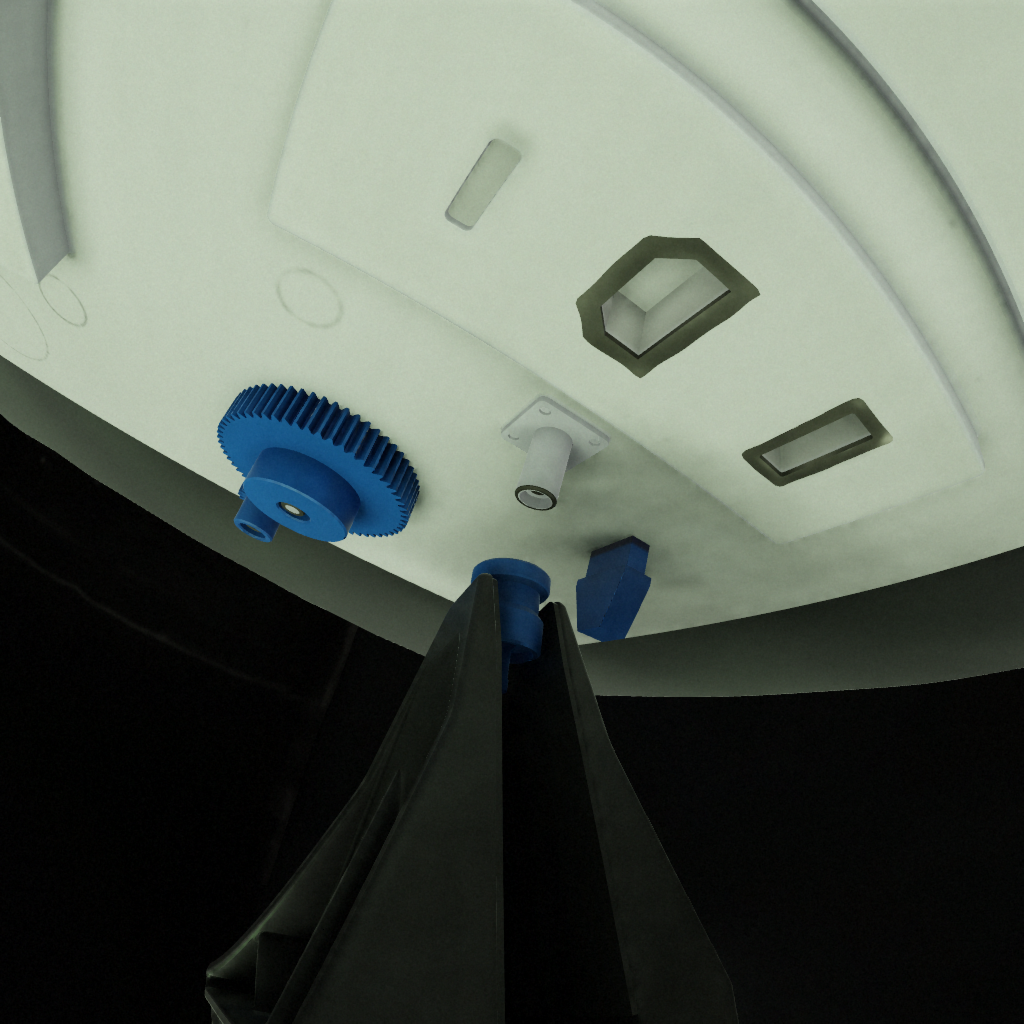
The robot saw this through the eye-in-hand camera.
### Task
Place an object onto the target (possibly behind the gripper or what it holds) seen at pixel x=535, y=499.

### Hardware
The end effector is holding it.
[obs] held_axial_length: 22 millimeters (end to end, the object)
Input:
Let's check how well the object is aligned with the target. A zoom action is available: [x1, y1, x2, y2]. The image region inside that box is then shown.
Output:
[380, 440, 620, 680]
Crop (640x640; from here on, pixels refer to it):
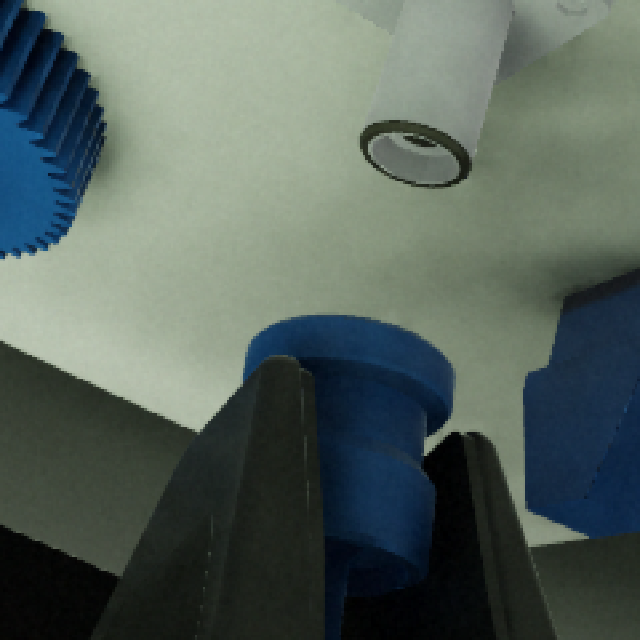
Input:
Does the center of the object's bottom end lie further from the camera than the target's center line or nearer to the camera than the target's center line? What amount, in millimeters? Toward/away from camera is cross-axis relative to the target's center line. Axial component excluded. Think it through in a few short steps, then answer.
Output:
Leading end at [352, 361], target at [413, 159]
Gap along the axis ≈ 14.8 mm
Pushed straight on, it lands at [405, 183]
Its miss has a component of 24.7 px further from the camera
Scale that way ≈ 6.55 px/mm
Offset = 24.7 / 6.55 = 3.8 mm
=> Further, 3.8 mm
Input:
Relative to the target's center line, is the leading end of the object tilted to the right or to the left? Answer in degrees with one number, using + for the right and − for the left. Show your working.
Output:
Leading end at [352, 361]
10 mm back along its center line: [332, 493]
If it were straight, that would be at [311, 493]
The difference has a component of 20.1 px to the right
At about 14.88 px/mm, that's 20.1 / 14.88 = 1.4 mm
Its back end leans asin(1.4 / 10) = 8° that way, so its leading end points to the left
=> -8
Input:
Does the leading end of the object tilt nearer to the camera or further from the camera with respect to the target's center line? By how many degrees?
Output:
Further, 6 degrees
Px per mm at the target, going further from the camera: 6.8
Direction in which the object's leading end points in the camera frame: [0.13, -0.83, 0.55]
